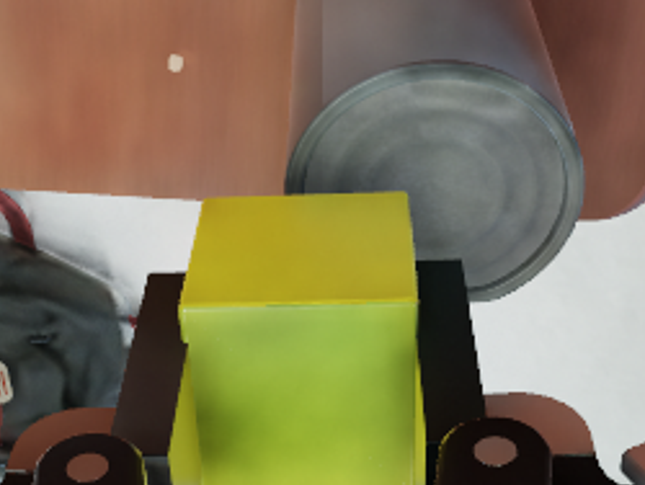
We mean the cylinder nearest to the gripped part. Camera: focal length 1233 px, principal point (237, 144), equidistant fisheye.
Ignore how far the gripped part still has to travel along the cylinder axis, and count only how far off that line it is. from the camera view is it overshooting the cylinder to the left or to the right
to the left
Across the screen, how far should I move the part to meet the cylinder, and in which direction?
18.5 mm to the right
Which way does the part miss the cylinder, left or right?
left
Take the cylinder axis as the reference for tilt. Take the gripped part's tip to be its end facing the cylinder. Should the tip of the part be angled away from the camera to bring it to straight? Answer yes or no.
no
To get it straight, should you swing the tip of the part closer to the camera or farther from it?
closer
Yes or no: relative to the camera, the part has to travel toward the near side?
Yes
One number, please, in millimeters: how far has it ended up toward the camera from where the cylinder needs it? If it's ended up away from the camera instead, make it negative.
-11.3 mm
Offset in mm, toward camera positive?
-11.3 mm
